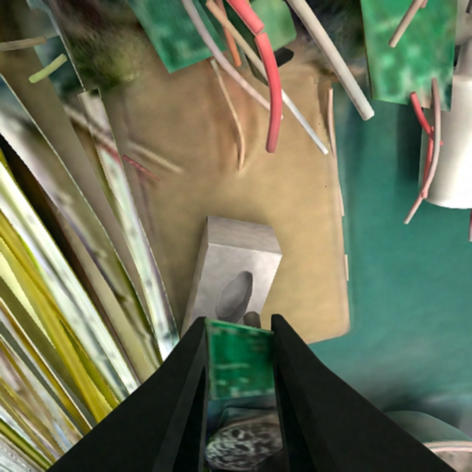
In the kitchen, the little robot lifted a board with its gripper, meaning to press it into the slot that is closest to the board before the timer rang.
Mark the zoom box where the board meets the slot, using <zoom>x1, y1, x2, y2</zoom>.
<zoom>150, 220, 300, 370</zoom>
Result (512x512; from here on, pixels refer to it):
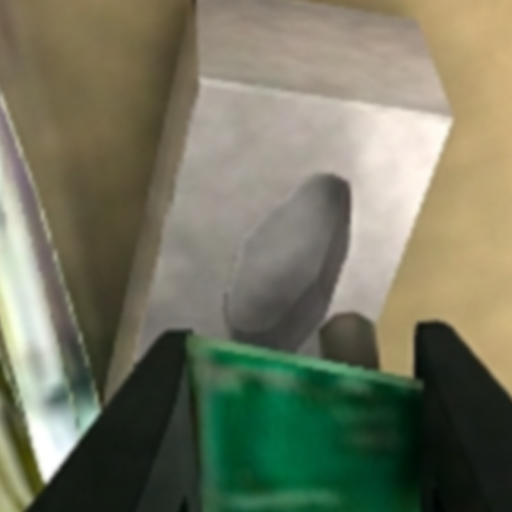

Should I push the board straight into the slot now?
No. Shift the board 0.6 mm left and 5.2 mm closer to the camera. Then slide it straight in.
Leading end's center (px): [305, 408]
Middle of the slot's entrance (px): [284, 280]
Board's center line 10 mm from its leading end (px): [314, 488]
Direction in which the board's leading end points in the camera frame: [-0.08, -0.50, 0.86]
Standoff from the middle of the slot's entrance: 13.8 mm
